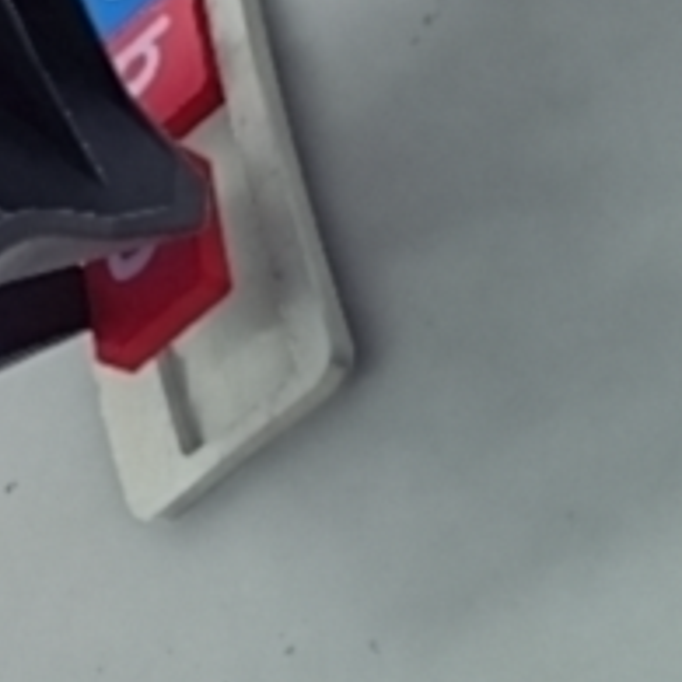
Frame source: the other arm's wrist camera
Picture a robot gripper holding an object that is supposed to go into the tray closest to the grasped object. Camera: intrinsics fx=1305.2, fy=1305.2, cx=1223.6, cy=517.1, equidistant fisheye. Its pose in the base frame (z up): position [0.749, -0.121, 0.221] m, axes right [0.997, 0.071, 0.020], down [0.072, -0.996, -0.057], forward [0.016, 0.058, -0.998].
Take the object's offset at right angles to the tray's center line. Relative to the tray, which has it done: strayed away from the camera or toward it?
toward
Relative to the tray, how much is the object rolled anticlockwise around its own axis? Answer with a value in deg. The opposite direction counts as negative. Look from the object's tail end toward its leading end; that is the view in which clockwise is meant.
-1
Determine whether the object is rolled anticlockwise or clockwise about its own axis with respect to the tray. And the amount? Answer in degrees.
1 degree clockwise
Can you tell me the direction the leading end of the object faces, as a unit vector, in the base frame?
[0.05, -0.06, -1.00]
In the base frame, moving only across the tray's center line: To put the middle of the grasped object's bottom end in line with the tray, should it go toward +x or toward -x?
-x
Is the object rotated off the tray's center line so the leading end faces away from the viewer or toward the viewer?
Toward
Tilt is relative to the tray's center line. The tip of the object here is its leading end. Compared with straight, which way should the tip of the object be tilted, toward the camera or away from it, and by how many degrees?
Away from the camera, 3°
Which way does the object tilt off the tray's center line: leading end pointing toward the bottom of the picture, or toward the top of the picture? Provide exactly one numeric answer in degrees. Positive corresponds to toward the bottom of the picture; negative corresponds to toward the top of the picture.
3
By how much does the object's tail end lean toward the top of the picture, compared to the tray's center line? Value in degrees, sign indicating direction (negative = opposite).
3
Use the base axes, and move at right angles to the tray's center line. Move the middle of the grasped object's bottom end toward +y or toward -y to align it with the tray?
+y
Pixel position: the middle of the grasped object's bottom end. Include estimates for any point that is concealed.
(168, 265)
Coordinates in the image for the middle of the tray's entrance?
(196, 263)
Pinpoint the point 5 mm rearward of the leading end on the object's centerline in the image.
(150, 258)
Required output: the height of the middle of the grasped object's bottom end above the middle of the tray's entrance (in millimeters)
12.1
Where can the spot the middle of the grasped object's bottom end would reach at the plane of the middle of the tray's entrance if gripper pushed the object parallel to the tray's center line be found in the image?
(207, 279)
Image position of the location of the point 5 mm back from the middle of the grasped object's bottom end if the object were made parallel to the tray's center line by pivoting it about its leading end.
(151, 260)
